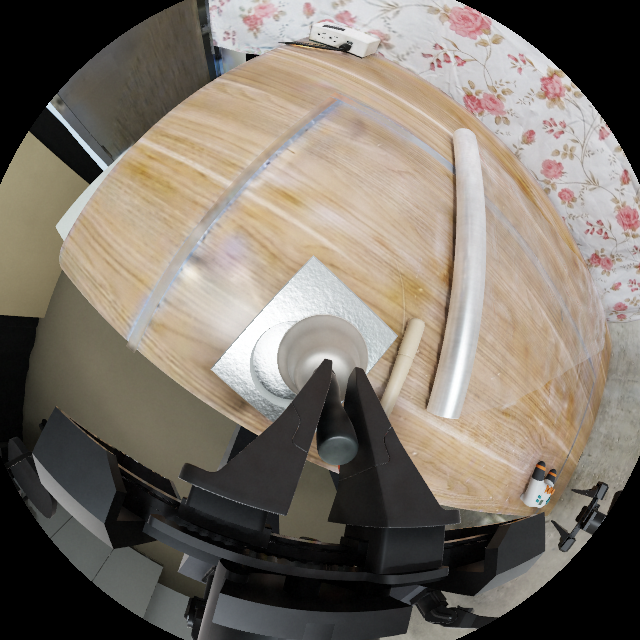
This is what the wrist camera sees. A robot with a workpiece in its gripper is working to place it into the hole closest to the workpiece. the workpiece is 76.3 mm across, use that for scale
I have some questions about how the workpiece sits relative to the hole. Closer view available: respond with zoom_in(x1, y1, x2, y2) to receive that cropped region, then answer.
zoom_in(210, 260, 480, 530)
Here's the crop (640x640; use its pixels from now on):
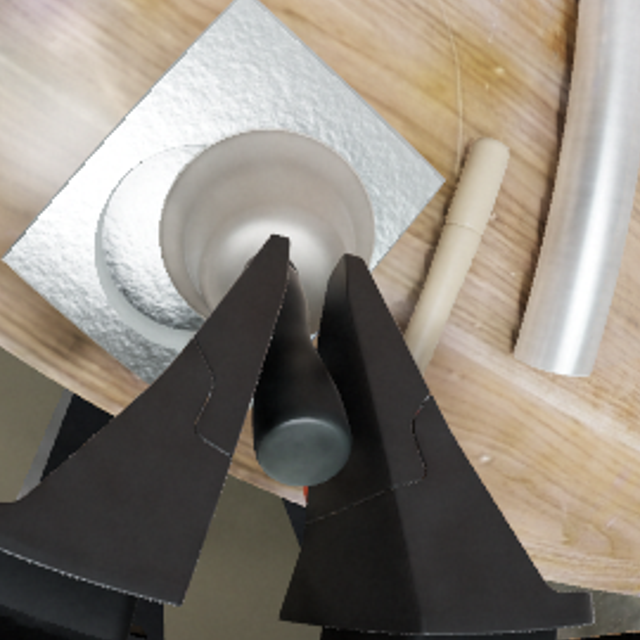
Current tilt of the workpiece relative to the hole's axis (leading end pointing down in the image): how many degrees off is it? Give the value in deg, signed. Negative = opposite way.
-7
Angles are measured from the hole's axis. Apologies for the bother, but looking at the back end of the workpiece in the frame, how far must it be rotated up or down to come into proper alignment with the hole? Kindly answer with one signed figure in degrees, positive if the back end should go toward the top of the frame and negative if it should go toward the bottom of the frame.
+7°
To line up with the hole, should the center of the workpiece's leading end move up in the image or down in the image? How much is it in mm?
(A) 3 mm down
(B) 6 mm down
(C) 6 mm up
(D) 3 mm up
B
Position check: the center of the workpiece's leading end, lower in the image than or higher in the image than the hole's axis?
higher
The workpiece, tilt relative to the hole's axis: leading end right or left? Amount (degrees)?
right, 7 degrees
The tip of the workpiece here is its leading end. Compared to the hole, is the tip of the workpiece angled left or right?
Right.
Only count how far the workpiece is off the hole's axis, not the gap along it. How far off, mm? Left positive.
-23 mm
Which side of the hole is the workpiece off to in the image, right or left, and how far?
Right, 23 mm
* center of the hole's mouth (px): (200, 251)
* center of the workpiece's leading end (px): (267, 236)
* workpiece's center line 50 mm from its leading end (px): (275, 282)
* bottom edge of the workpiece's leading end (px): (267, 336)
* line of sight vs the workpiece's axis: 14 degrees
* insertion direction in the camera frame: [-0.16, 0.04, 0.99]
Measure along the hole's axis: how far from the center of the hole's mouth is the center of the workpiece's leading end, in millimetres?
Unclear from nearly end-on: probably 0 to 22 mm. A look from the side would settle it.
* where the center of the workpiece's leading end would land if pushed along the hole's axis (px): (263, 233)
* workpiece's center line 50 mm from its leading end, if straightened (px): (300, 260)
